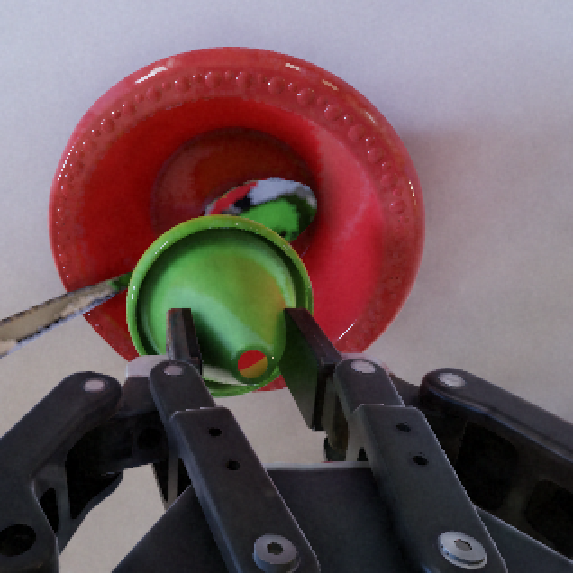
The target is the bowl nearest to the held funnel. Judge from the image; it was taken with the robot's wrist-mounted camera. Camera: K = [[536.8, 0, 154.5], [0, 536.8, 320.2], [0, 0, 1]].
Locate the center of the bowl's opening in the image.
(220, 260)
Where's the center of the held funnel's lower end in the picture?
(217, 306)
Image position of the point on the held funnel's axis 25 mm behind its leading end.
(227, 323)
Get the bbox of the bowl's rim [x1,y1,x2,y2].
[63, 80, 400, 387]
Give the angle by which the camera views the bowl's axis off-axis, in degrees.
28.2°
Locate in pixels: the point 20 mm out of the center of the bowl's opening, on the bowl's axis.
(214, 285)
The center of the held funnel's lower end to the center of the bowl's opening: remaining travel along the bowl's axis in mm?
18 mm
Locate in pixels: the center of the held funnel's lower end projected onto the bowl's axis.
(215, 281)
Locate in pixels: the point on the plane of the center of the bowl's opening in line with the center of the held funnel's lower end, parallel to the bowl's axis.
(222, 283)
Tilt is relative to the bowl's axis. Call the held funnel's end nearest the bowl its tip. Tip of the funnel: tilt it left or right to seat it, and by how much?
Right by 10.5°
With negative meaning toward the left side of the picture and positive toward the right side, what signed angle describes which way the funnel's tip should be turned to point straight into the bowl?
+10.5°
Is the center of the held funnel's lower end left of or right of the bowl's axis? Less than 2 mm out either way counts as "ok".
right
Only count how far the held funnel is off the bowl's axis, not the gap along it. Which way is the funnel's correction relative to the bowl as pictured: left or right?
Left
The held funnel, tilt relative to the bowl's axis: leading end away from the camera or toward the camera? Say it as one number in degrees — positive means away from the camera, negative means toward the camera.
+21.6
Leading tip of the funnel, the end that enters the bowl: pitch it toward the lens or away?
Toward the lens
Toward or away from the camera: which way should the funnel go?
Toward the camera
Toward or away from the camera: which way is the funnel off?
Away from the camera
